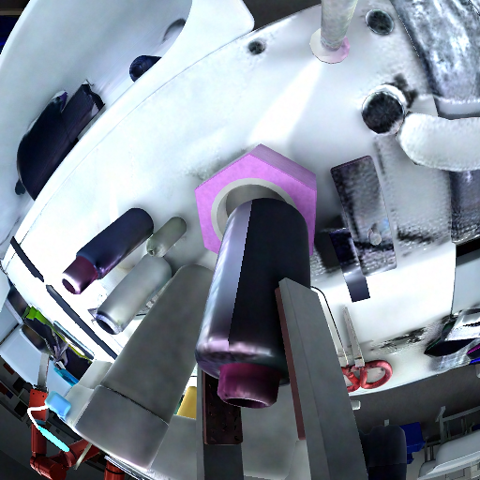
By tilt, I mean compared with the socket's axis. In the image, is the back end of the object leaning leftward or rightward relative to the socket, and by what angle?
Rightward, 9°
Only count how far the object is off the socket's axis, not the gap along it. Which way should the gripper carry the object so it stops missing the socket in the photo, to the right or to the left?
It should carry it to the left.
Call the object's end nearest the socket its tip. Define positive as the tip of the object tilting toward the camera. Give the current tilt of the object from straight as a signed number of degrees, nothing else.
5
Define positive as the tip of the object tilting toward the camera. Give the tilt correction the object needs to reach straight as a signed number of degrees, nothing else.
-5
